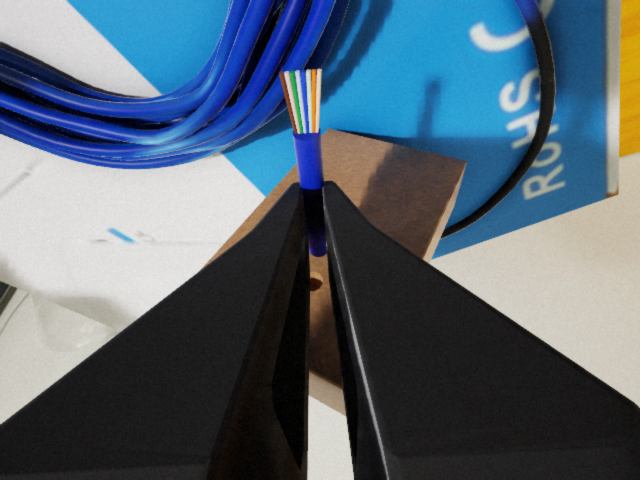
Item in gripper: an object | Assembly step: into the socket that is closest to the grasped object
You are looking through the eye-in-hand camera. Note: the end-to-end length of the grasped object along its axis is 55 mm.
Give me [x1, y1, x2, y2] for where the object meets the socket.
[230, 150, 400, 320]
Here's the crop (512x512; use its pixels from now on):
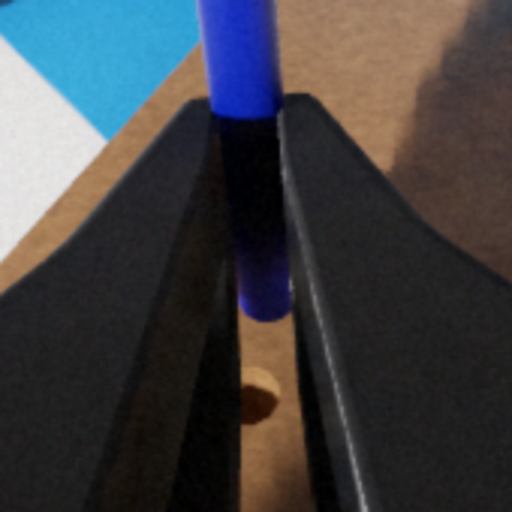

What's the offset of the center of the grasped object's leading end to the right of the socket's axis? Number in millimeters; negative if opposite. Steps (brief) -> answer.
Leading end at (268, 298), socket at (244, 395)
Gap along the axis ≈ 14.4 mm
Pushed straight in, it lands at (278, 378)
Its miss has a component of 36.4 px to the right
Scale that way ≈ 8.96 px/mm
Offset = 36.4 / 8.96 = 4.1 mm
Answer: 4.1

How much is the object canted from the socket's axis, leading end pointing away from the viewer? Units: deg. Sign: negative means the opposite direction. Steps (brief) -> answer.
If it were straight, the object would be seen about 39° from end-on
It's seen about 36° from end-on
Its back end leans 39 - 36 = 3° toward the viewer, so its leading end points away from the viewer
Answer: 3

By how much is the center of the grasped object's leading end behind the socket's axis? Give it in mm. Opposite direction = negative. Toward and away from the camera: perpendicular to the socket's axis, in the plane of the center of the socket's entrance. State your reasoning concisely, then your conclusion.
Leading end at (268, 298), socket at (244, 395)
Gap along the axis ≈ 14.4 mm
Pushed straight in, it lands at (278, 378)
Its miss has a component of 11.2 px away from the viewer
Scale that way ≈ 7.43 px/mm
Offset = 11.2 / 7.43 = 1.5 mm
Answer: 1.5

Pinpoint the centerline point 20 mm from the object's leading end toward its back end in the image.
(253, 162)

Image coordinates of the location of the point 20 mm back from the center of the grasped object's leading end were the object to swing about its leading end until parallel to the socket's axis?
(248, 154)

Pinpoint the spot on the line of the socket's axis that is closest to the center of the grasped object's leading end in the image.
(230, 315)

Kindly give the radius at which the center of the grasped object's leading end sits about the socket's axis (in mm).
4.3
